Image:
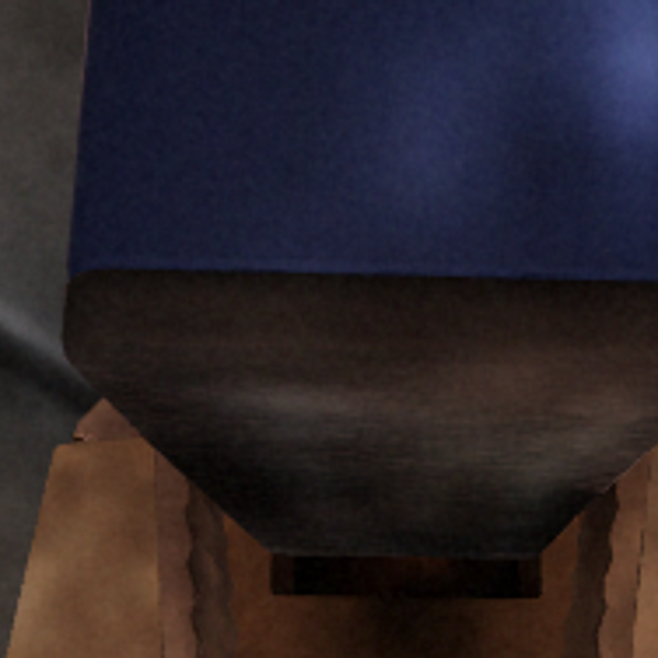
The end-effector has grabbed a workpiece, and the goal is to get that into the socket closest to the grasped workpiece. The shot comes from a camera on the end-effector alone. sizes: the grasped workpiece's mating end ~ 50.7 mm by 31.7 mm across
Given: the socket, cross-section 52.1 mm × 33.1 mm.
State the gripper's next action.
Tilt the workpiece's tail end 7 degrees further from the camera, pivoting on its leading end. Move the workpiece 5 mm nearer to the camera. Then guide it straight in.
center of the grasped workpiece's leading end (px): (404, 475)
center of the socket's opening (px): (406, 514)
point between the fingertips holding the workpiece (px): (407, 366)
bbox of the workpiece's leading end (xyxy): [274, 391, 531, 560]
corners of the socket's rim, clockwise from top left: (277, 433), (537, 436), (541, 598), (269, 595)
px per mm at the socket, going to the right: 5.1
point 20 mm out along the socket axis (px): (406, 482)
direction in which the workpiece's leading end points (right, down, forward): [-0.02, 0.17, 0.99]
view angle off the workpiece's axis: 11 degrees
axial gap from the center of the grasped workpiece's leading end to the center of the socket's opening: 8 mm
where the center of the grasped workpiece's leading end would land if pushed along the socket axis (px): (404, 488)
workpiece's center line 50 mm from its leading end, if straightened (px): (402, 363)
